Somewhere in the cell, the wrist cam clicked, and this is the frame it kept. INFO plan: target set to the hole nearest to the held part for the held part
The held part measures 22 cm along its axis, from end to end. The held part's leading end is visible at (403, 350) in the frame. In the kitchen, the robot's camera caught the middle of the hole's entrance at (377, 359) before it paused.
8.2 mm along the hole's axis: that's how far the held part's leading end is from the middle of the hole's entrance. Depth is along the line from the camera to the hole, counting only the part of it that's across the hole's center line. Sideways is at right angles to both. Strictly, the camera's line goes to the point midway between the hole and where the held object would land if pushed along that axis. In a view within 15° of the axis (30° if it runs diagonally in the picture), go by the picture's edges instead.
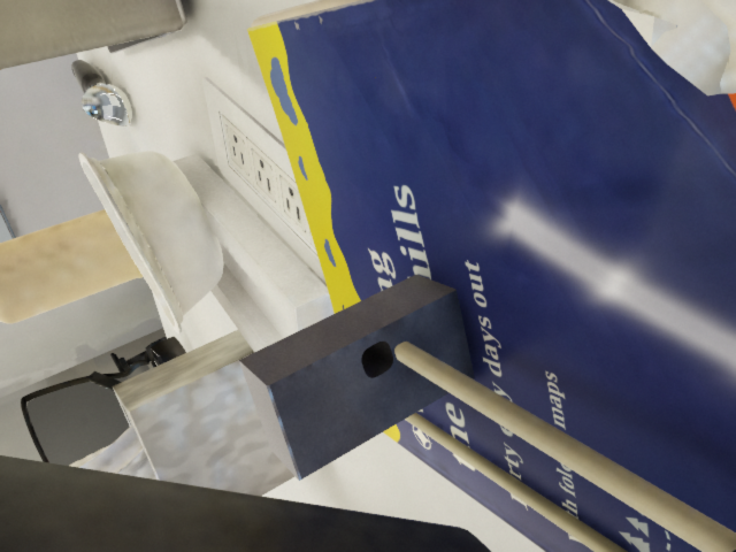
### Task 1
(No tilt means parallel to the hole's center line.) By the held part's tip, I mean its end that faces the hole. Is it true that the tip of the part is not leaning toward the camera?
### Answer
Yes
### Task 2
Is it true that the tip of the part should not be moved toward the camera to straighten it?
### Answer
No
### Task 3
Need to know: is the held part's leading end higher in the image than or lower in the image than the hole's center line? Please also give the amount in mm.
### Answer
higher, 6 mm
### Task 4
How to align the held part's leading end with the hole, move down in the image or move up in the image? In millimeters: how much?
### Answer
down, 6 mm
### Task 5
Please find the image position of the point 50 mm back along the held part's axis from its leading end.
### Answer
(513, 417)
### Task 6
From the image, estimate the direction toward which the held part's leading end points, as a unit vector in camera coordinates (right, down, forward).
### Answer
[-0.43, -0.19, 0.88]
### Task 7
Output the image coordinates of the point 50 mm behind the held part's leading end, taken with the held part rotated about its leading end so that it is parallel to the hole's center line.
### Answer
(529, 422)
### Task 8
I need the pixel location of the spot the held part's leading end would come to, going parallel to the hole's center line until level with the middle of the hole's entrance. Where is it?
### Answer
(387, 342)
